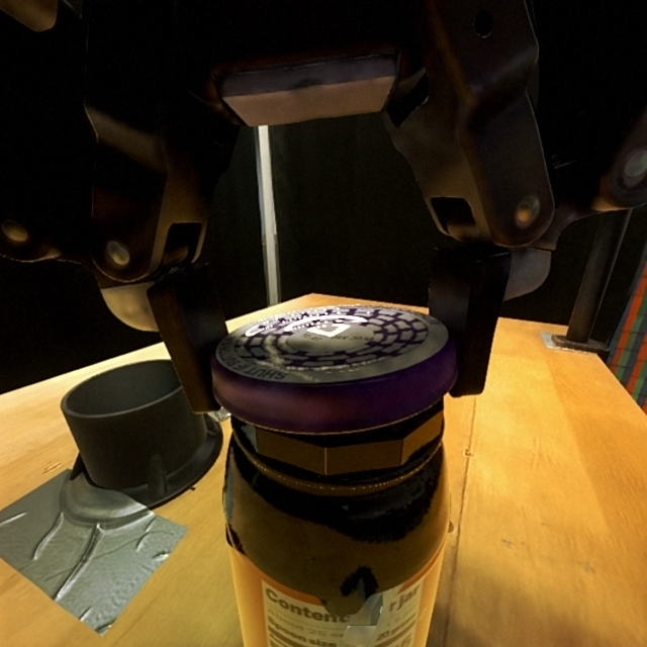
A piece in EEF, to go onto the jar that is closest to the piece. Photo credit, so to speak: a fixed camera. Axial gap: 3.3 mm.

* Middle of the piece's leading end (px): [332, 359]

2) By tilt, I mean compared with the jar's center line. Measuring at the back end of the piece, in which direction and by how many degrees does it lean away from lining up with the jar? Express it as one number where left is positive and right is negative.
+5°

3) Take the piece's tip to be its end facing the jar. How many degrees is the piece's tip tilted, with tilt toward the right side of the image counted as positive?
5°
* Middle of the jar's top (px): [336, 371]

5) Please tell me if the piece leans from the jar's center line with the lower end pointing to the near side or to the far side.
Near side

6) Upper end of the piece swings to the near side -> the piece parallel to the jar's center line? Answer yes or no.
Yes
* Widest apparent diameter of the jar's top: 214 px
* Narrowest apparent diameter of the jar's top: 112 px
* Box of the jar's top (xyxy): [231, 334, 445, 446]
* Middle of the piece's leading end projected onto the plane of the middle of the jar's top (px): [332, 369]

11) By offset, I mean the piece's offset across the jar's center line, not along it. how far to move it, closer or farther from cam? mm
closer, 1 mm
